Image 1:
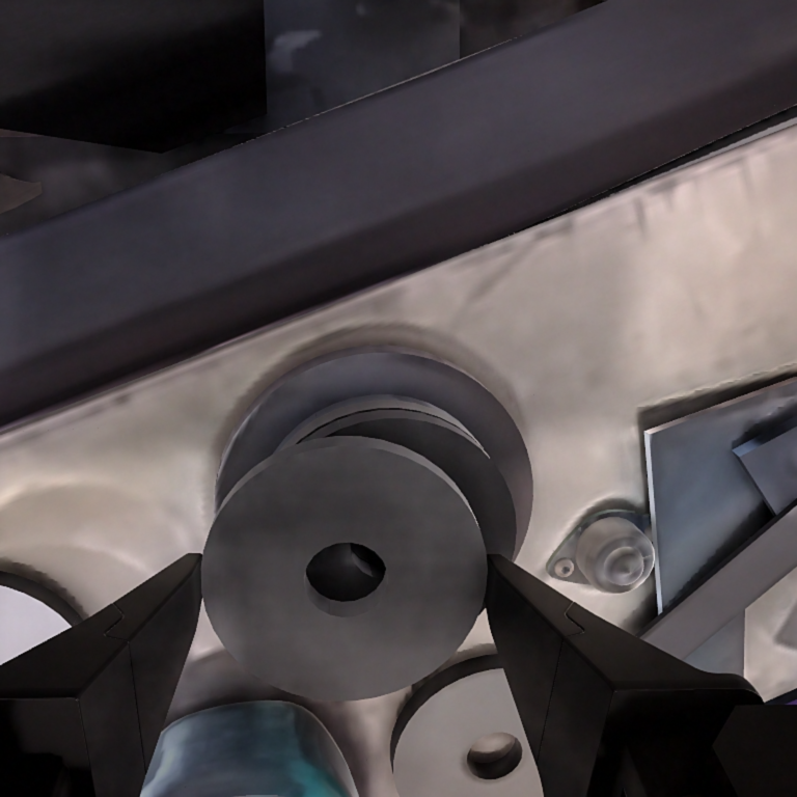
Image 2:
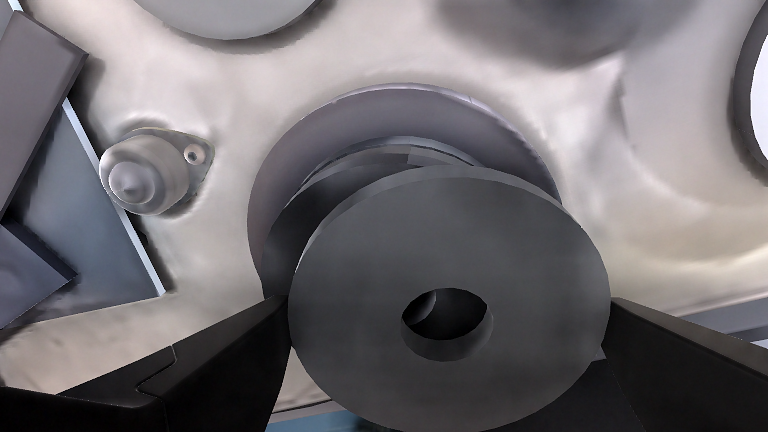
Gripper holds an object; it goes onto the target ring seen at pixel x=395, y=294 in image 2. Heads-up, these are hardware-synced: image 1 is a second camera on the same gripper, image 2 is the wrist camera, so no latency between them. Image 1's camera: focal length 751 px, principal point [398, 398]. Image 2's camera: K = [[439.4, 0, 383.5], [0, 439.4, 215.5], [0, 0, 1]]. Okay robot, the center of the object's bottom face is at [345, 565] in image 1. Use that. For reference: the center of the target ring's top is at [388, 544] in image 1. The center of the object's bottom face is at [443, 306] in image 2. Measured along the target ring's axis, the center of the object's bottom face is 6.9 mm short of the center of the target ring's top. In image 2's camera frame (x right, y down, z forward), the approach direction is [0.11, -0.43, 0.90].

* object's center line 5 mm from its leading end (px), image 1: [346, 575]
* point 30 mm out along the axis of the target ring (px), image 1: [407, 602]
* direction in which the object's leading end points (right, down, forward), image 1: [-0.08, -0.28, 0.96]
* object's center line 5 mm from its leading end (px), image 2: [445, 319]
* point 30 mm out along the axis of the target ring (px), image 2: [382, 380]
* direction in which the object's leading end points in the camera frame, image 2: [0.02, -0.43, 0.90]
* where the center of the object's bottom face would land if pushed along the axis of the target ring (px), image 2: [442, 290]
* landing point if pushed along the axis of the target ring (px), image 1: [343, 553]

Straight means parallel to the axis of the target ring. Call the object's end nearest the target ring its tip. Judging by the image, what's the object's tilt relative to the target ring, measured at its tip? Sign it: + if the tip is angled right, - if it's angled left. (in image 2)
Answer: -5.1°

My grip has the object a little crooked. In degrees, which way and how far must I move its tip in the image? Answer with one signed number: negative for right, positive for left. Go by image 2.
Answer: -5.1°

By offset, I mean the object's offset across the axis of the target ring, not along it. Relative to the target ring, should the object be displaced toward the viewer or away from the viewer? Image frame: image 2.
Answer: Away from the viewer

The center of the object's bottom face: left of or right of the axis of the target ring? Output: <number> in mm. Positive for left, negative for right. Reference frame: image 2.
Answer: -12

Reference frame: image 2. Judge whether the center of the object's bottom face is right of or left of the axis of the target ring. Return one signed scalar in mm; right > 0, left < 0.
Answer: +12
